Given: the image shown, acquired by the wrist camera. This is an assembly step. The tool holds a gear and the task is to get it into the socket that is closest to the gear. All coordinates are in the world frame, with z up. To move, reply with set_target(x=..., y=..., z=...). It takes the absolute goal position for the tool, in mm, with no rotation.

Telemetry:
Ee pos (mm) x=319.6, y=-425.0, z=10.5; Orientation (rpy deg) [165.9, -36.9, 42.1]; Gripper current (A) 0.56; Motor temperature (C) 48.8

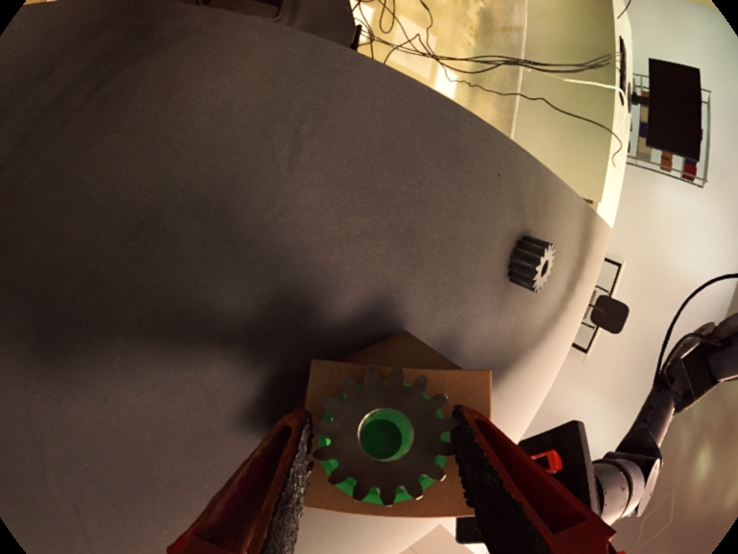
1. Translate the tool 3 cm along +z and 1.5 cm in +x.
set_target(x=334.6, y=-425.0, z=40.5)
